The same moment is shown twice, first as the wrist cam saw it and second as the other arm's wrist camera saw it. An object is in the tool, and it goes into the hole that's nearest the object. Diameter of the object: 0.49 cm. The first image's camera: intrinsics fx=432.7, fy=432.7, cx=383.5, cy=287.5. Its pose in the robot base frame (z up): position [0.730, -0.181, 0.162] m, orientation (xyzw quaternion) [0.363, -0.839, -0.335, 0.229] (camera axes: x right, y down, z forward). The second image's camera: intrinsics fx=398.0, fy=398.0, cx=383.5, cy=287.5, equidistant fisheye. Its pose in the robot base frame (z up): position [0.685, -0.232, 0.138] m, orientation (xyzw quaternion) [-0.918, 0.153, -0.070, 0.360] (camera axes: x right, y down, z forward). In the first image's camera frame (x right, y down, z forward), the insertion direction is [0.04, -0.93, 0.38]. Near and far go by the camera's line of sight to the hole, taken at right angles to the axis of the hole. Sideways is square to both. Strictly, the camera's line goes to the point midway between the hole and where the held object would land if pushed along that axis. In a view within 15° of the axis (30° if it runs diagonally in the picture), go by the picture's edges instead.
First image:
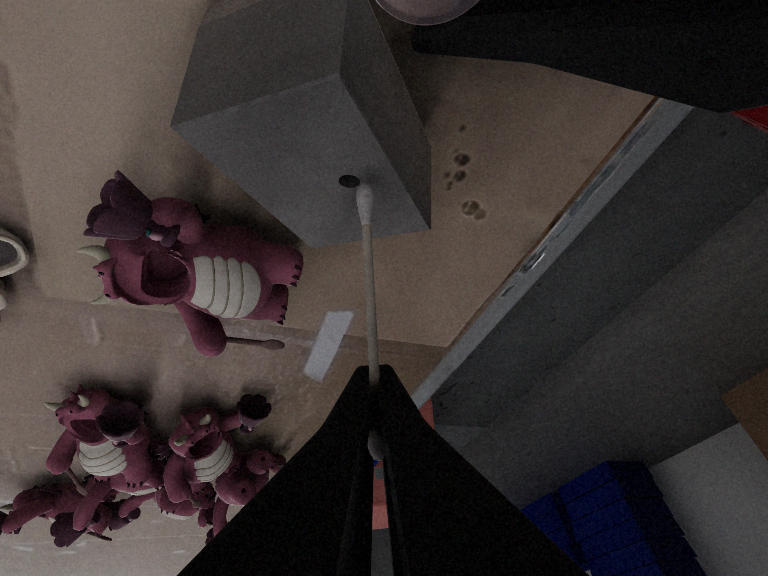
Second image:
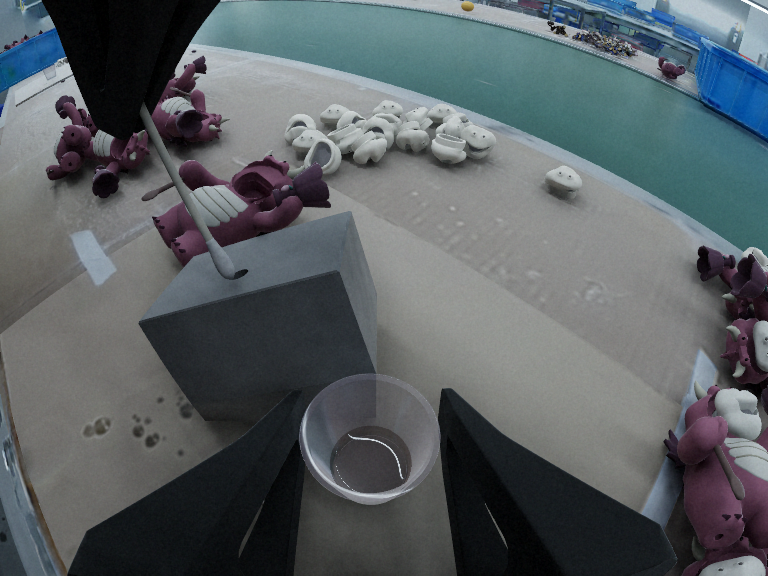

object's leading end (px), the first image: [364, 182]
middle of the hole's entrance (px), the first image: [349, 181]
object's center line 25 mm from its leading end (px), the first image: [368, 263]
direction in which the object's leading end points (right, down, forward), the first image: [-0.06, -0.93, 0.35]
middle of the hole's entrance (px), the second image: [239, 274]
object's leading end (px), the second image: [232, 278]
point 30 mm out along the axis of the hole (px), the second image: [200, 184]
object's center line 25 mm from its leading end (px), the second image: [190, 206]
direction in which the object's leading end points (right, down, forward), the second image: [0.31, 0.78, 0.55]
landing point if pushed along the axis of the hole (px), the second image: [233, 282]
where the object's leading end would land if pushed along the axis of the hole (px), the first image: [364, 178]
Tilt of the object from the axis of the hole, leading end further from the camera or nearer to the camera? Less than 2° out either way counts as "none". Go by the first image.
none
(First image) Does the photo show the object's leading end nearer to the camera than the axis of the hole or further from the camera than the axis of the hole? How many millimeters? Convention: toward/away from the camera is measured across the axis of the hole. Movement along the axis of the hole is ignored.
1.9 mm nearer
